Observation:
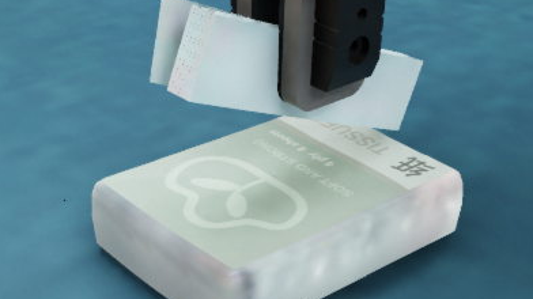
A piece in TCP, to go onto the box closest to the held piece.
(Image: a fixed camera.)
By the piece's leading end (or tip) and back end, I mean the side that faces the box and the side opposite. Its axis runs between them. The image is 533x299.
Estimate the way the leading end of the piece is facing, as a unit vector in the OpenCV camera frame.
[-0.28, 0.93, 0.25]

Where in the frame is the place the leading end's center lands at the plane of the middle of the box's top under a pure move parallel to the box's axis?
(287, 168)

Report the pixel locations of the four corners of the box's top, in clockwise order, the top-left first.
(97, 178), (317, 99), (460, 165), (231, 270)

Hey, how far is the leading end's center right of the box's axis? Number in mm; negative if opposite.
1.5

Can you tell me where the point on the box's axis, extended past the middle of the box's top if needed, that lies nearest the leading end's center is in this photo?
(283, 113)

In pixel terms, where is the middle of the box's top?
(281, 171)

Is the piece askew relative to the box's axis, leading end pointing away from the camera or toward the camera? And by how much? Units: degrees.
16° toward

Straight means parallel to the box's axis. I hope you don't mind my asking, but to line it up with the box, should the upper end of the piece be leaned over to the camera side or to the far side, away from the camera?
Camera side

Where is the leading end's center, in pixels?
(290, 111)

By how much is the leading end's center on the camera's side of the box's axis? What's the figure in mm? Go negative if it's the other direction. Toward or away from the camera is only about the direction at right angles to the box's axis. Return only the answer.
-1.8

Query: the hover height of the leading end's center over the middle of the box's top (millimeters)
15.6
